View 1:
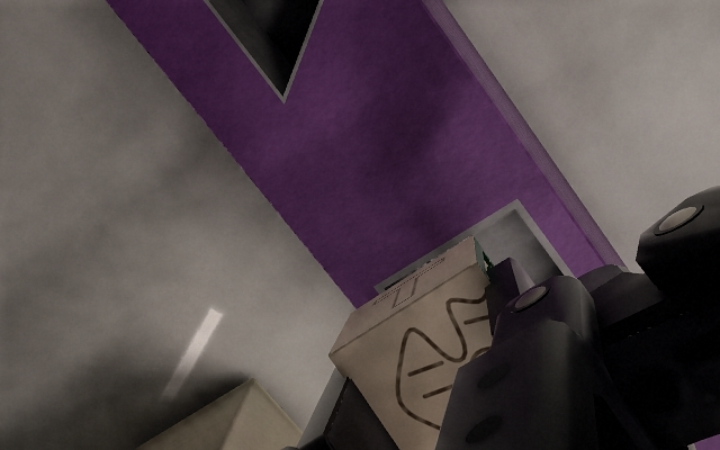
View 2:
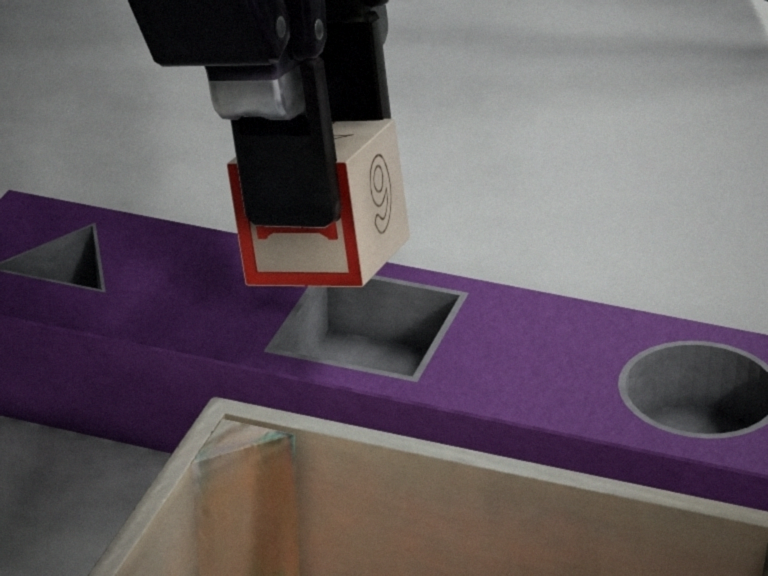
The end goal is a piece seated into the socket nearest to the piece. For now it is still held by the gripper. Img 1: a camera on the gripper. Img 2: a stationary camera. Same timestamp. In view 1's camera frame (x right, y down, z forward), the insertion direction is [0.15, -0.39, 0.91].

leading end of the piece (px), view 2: (329, 261)
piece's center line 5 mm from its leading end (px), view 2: (326, 241)
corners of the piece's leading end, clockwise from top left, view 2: (245, 285), (297, 237), (410, 238), (363, 287)
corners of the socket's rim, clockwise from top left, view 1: (383, 288), (516, 208), (600, 325), (468, 394)
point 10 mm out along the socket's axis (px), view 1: (491, 329)

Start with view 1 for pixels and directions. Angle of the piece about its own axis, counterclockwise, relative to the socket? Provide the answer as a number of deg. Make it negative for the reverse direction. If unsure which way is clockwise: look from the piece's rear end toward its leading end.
-0.8

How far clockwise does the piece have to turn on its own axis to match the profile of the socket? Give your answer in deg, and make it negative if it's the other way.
-0.8
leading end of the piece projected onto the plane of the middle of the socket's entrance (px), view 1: (454, 291)
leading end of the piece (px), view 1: (451, 332)

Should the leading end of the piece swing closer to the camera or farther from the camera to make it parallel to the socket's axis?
closer
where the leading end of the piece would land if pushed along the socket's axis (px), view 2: (330, 325)

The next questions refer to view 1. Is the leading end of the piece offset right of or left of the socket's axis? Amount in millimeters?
8.3 mm left

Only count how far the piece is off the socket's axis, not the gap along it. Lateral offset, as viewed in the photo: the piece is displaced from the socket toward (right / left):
Left
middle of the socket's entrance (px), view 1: (490, 306)

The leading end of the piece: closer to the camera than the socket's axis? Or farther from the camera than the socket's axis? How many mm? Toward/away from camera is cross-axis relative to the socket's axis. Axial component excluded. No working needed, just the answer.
3.6 mm closer

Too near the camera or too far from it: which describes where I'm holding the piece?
Too near the camera.
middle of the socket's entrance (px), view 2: (368, 321)
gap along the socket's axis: 18.0 mm
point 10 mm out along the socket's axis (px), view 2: (367, 286)
